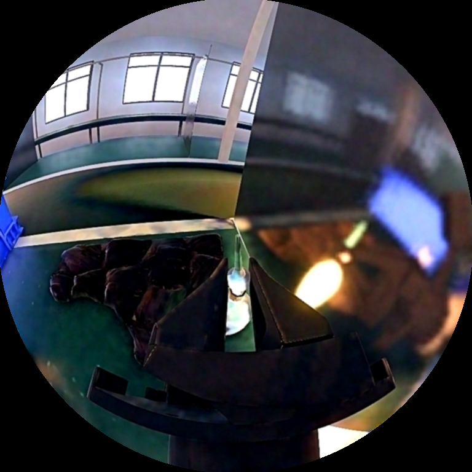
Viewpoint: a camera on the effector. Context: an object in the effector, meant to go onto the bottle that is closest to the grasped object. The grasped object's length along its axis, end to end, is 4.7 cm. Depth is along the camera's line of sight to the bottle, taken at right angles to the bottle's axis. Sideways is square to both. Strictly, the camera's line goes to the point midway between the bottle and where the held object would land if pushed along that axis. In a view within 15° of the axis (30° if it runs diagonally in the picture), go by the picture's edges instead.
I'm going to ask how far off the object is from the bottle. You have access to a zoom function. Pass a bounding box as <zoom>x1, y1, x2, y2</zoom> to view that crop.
<zoom>190, 230, 290, 330</zoom>
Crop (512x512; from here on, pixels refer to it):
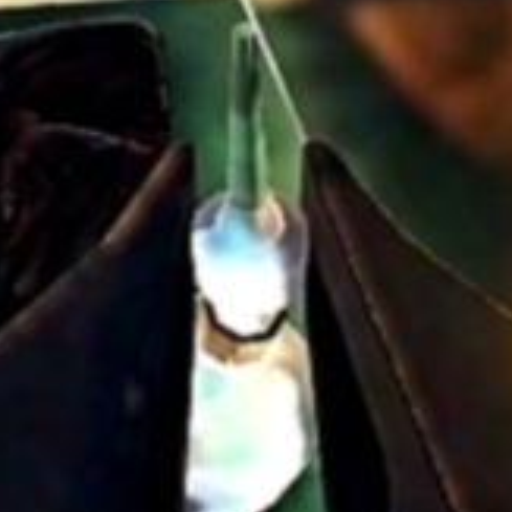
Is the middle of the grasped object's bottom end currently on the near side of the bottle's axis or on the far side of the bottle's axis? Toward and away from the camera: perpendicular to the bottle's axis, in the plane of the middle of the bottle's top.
far side
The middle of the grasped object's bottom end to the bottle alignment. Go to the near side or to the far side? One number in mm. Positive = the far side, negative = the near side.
-5
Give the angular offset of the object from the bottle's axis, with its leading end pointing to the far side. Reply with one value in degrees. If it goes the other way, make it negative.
6
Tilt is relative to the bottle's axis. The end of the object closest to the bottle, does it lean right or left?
It leans right.
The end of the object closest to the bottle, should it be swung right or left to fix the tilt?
It should be swung left.
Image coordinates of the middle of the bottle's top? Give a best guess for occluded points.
(245, 306)
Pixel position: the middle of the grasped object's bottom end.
(250, 268)
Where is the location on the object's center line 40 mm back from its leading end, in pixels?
(245, 76)
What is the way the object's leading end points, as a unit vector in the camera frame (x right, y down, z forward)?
[0.03, 0.72, 0.69]
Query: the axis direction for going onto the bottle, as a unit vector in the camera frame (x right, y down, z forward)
[-0.22, 0.71, 0.66]
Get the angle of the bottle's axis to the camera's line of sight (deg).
31 degrees
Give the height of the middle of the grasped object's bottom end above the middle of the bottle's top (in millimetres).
2 mm
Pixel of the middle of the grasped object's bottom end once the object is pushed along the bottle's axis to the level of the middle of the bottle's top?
(246, 276)
